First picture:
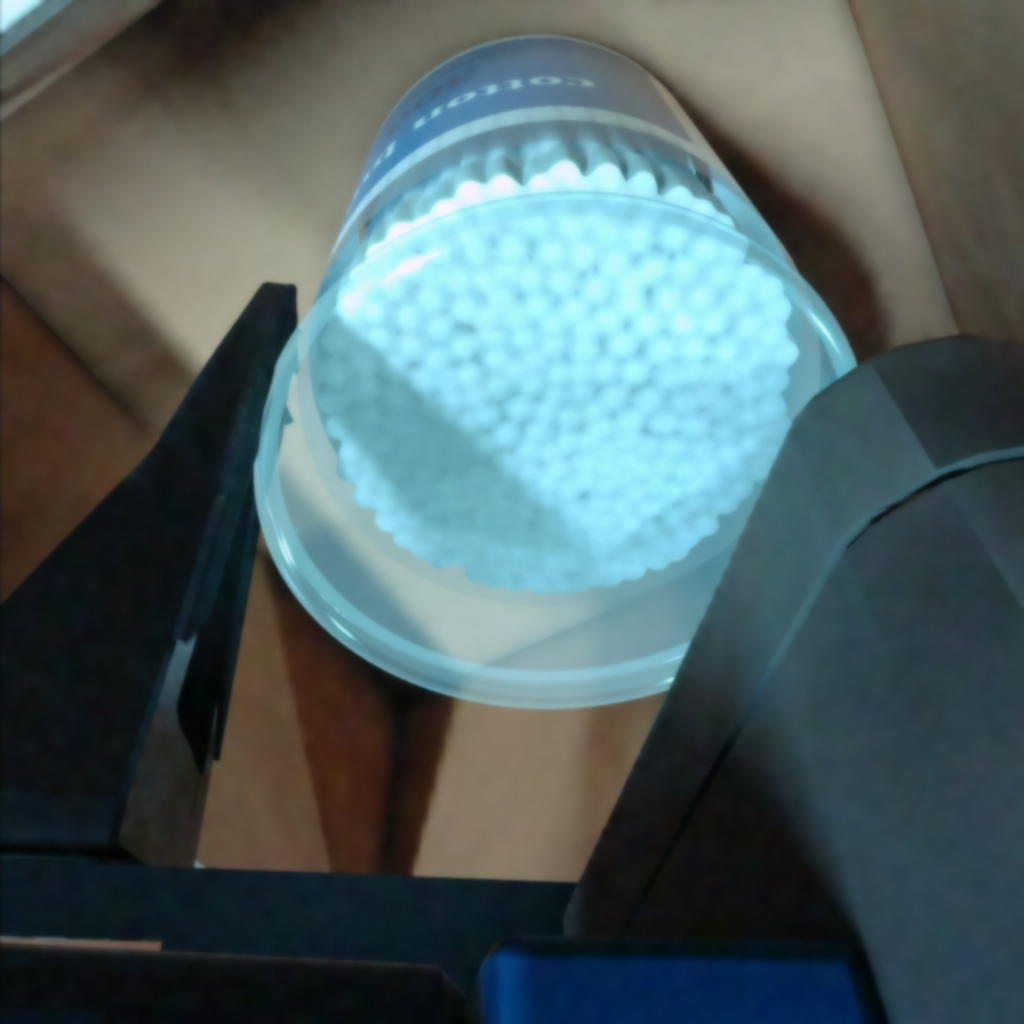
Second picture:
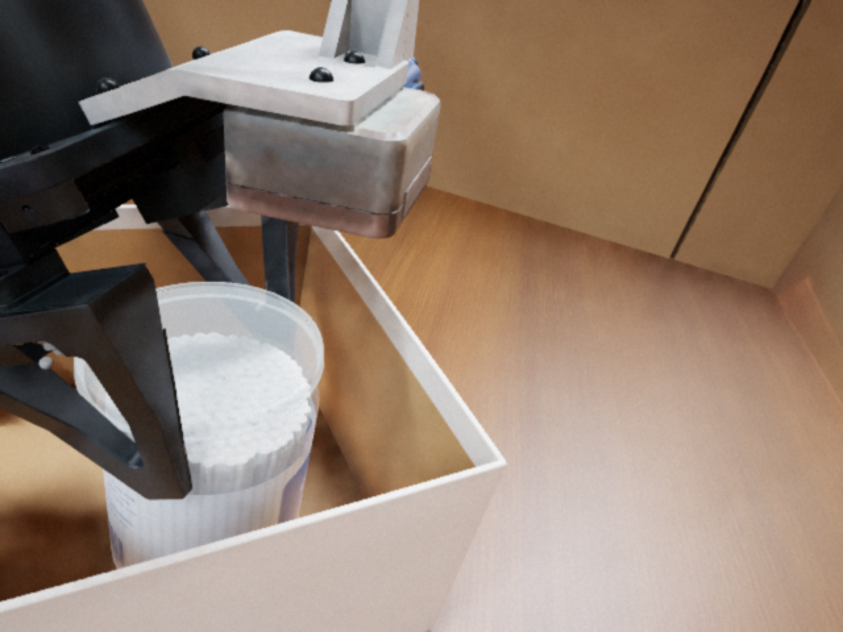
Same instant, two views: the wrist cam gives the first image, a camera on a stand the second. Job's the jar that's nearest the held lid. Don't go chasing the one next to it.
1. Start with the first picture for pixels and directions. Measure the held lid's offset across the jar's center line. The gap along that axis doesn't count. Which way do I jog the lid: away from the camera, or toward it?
toward
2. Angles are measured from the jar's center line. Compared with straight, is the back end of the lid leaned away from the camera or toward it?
Away from the camera
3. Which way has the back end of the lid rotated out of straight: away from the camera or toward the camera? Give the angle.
Away from the camera, 4°
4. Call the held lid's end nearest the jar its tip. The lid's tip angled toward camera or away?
toward
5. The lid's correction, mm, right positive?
1 mm
